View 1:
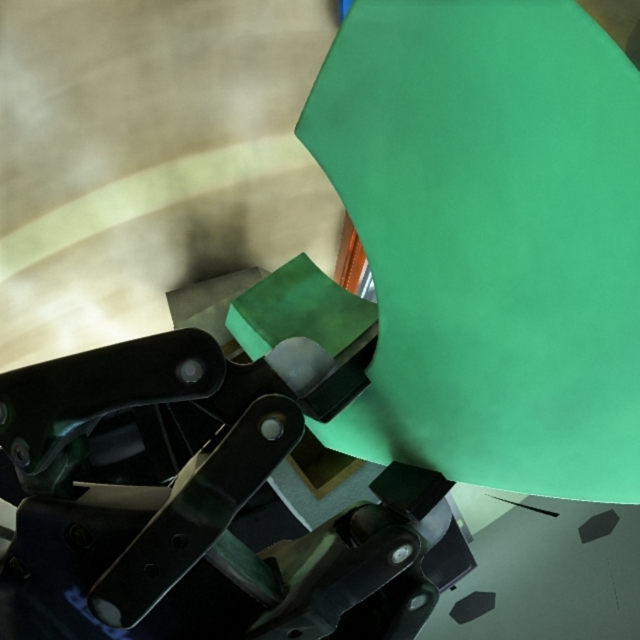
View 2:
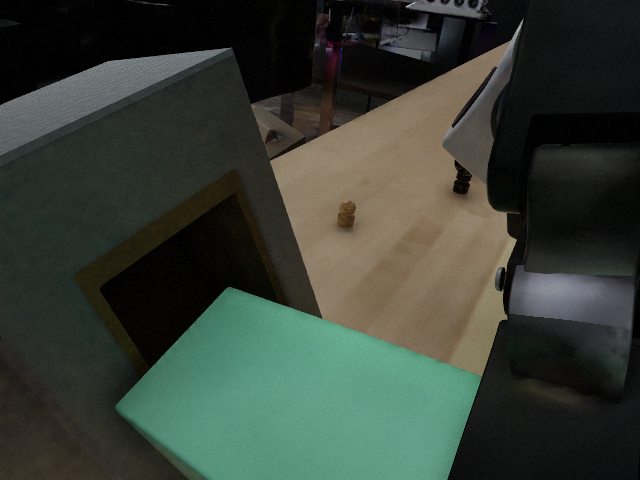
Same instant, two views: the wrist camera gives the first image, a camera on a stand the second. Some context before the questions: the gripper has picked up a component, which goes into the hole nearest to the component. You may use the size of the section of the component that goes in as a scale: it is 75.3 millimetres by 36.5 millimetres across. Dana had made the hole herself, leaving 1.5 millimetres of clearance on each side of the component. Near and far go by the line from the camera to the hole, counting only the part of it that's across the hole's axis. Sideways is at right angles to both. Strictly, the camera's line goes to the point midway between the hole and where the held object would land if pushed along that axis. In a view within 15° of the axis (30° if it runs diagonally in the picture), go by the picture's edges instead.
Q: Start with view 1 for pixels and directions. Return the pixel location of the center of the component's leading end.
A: (302, 364)
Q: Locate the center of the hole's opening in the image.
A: (304, 404)
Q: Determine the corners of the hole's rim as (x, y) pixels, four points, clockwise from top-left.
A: (224, 356), (292, 316), (374, 443), (316, 491)
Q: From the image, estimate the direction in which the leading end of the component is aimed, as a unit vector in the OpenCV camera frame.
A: [-0.34, 0.24, 0.91]
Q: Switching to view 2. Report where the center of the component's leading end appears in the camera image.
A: (241, 425)
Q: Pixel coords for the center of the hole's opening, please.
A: (233, 353)
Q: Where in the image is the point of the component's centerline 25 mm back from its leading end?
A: (311, 468)
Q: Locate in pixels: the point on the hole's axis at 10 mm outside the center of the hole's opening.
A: (258, 366)
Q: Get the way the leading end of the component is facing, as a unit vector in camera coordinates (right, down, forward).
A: [-0.77, -0.18, 0.61]
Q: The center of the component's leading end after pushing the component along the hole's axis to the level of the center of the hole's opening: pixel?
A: (230, 418)
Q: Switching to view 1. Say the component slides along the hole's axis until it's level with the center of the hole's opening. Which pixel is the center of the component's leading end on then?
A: (300, 365)
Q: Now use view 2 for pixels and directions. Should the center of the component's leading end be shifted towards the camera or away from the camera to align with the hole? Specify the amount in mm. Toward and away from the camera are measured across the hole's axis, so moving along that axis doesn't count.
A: towards, 12.3 mm
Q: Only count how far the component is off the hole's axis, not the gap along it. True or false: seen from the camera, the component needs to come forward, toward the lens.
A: True
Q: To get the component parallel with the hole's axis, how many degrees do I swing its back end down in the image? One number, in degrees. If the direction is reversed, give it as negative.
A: 1
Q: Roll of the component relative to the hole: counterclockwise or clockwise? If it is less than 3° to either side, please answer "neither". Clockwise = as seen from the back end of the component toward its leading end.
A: counterclockwise
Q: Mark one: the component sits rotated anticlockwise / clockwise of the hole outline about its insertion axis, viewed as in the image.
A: anticlockwise
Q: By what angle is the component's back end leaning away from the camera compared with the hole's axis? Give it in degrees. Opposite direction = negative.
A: 1
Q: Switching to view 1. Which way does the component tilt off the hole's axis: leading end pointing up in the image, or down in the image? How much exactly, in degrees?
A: 0°
